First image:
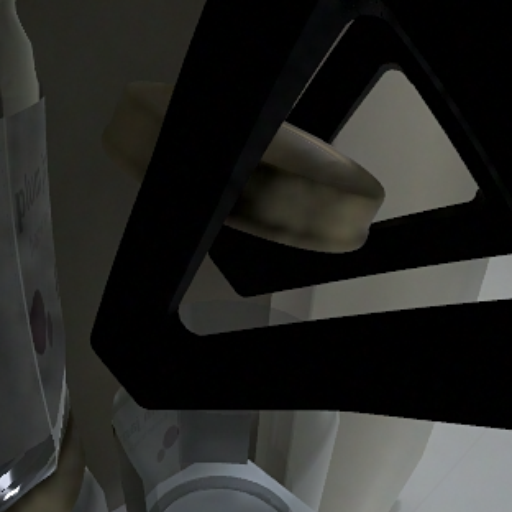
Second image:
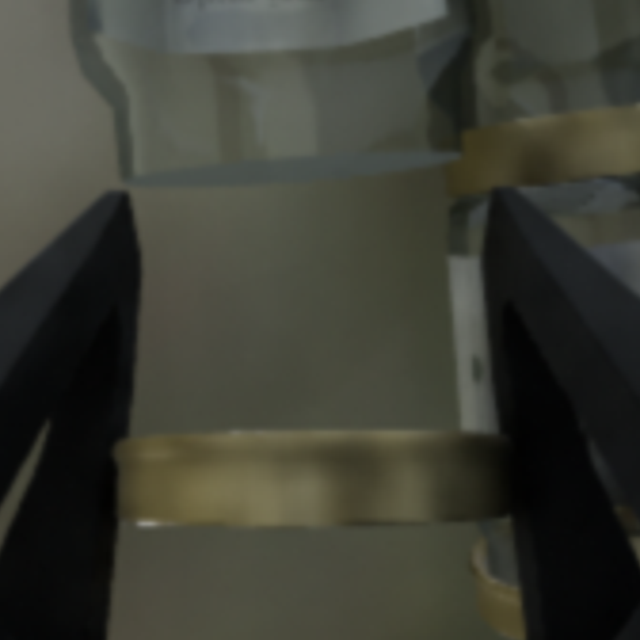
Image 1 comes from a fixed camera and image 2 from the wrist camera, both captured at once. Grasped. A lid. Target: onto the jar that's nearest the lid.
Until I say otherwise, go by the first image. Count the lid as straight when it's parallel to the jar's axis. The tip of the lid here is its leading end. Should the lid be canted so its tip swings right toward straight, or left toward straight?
Right
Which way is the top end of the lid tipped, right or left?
It's tipped right.
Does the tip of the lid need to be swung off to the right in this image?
Yes.
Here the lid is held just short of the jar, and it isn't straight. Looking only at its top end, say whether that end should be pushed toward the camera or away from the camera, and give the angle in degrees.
Away from the camera, 2°
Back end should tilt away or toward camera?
away
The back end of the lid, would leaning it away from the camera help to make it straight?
Yes
